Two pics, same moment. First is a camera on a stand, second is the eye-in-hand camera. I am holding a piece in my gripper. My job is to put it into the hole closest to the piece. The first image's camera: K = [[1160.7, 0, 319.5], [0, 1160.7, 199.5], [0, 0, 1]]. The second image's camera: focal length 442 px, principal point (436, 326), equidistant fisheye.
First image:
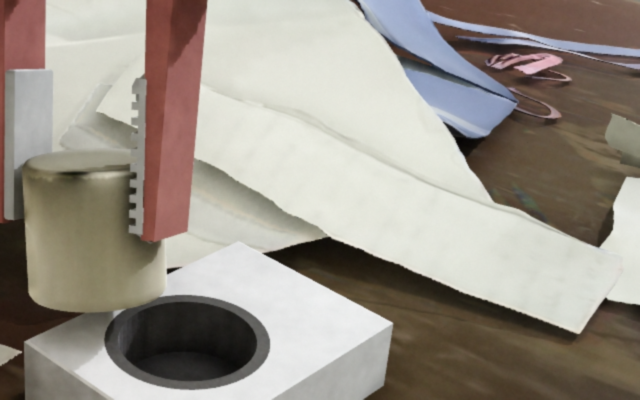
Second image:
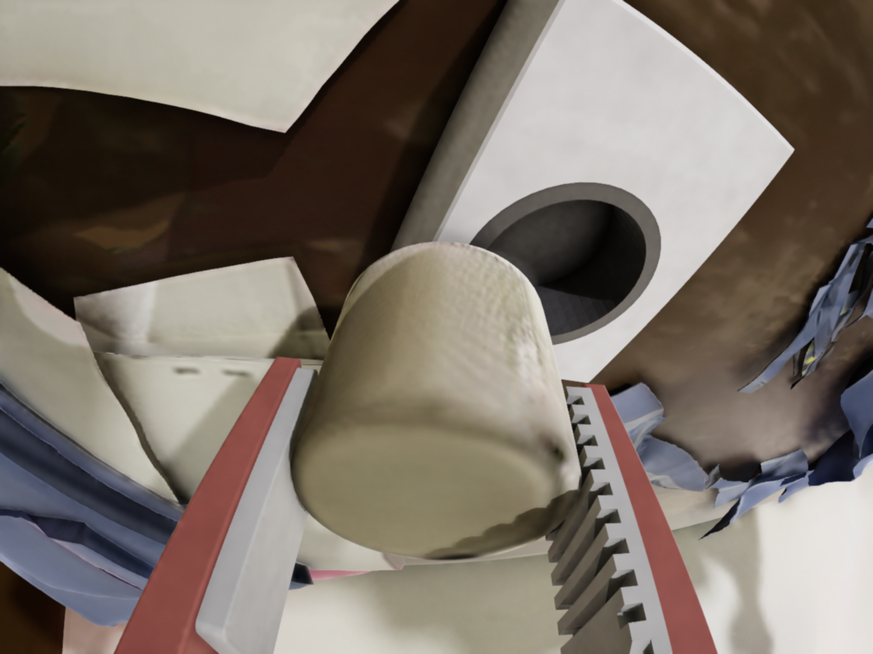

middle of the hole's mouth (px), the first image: (188, 339)
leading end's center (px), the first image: (98, 292)
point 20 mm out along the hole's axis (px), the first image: (191, 278)
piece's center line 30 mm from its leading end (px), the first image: (94, 187)
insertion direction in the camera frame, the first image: [-0.10, 0.88, 0.46]
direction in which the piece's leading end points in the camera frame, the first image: [-0.01, 0.97, 0.24]
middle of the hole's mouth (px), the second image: (563, 277)
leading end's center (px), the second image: (443, 329)
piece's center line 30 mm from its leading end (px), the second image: (436, 460)
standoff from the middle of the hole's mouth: 9.3 mm
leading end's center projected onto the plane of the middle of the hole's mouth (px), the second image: (437, 294)
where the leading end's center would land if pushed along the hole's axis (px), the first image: (98, 320)
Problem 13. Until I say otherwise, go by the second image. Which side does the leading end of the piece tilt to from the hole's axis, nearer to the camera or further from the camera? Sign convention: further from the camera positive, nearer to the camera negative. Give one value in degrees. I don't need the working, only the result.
14
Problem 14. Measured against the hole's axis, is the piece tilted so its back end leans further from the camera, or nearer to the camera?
nearer
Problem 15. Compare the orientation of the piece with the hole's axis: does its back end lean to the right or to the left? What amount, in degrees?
left, 5°
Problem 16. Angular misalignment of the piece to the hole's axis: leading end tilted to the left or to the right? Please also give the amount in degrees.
right, 5°
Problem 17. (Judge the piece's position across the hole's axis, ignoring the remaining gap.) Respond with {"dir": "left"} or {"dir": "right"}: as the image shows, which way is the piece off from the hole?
{"dir": "left"}
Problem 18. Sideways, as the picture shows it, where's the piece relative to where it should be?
Too far left
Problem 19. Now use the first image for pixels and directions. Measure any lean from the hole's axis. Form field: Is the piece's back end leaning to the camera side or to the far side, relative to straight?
The back end leans 14° to the far side.
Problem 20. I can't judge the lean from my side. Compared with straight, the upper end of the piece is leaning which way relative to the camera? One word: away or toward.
away
